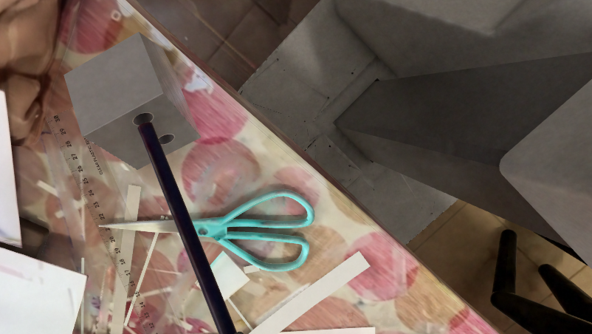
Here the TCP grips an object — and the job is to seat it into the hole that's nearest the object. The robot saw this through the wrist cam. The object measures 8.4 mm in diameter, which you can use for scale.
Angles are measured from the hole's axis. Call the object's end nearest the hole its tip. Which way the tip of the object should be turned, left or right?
It should be turned to the right.
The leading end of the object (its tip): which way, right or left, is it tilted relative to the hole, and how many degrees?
Left, 2°
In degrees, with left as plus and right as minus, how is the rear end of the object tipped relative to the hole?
-2°
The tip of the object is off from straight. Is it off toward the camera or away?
toward
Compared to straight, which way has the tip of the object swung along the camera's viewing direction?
Toward the camera
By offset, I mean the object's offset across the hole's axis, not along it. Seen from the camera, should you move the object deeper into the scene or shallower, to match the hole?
Deeper
